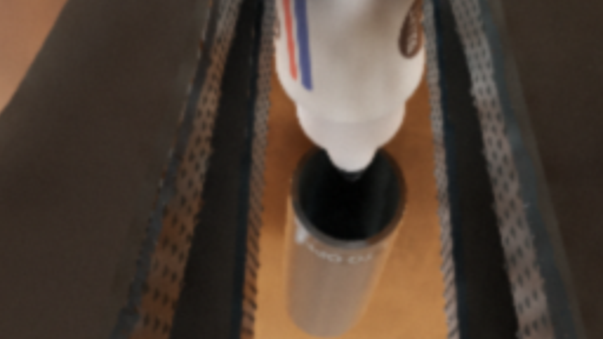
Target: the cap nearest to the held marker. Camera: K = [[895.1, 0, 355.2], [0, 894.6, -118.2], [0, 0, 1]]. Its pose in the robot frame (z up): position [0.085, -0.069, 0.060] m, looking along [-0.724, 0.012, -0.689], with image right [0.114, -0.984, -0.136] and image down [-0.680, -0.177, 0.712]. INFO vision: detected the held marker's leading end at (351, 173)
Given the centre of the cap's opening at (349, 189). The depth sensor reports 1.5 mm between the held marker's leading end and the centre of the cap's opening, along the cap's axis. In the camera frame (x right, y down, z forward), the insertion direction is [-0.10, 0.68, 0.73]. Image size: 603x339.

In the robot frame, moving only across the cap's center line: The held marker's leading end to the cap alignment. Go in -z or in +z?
+z
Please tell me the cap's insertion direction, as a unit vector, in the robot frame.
[-1.00, -0.01, 0.00]
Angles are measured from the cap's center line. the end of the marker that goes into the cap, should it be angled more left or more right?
left
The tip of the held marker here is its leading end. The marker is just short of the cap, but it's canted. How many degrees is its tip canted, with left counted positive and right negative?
-6°
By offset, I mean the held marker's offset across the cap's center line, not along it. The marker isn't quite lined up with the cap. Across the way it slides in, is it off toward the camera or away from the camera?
away
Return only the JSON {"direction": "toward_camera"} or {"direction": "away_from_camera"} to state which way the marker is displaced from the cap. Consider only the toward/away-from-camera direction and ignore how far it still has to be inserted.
{"direction": "away_from_camera"}
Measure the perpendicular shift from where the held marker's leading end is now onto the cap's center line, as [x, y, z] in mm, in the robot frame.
[0.0, 0.0, 1.6]
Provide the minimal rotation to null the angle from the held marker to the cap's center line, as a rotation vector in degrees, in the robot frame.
[0, 0, -6]
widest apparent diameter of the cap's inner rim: 103 px
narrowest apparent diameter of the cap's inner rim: 98 px
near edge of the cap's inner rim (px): (337, 240)
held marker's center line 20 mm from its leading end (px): (350, 93)
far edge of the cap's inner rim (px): (359, 143)
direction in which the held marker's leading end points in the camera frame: [0.00, 0.69, 0.72]
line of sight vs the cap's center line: 25°
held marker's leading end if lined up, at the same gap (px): (350, 185)
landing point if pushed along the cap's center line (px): (350, 178)
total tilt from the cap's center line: 6°
